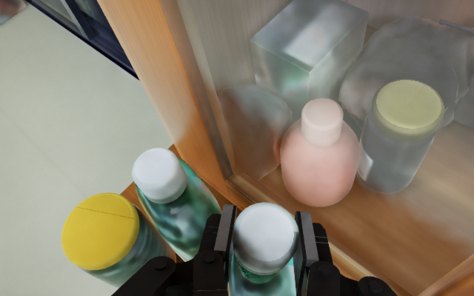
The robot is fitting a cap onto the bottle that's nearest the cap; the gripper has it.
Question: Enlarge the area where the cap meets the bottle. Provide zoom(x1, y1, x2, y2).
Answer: zoom(180, 186, 290, 296)
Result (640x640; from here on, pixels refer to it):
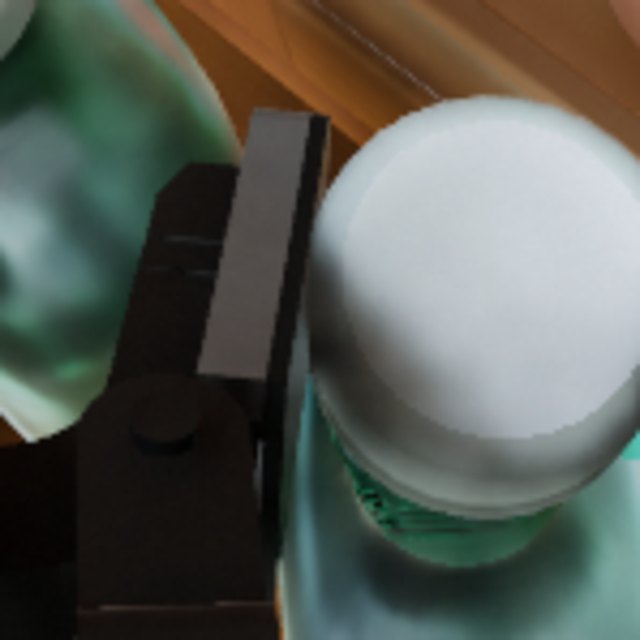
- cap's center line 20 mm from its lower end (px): (497, 285)
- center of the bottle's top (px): (440, 390)
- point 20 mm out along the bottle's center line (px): (417, 324)

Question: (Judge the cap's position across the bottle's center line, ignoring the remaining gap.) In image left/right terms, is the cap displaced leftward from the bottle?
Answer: No

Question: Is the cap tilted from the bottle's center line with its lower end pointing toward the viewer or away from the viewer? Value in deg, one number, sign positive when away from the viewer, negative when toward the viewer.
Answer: 8

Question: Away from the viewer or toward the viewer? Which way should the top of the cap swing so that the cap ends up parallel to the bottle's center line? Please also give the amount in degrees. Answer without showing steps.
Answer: away, 8°
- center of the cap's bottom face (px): (481, 335)
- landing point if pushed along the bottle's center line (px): (494, 381)
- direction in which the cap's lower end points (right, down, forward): [0.00, 0.42, 0.91]
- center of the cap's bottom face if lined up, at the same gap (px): (424, 344)

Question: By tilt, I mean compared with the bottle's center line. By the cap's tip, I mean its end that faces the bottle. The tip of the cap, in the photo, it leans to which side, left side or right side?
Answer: left

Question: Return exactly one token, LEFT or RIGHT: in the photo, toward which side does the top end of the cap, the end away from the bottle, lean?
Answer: RIGHT
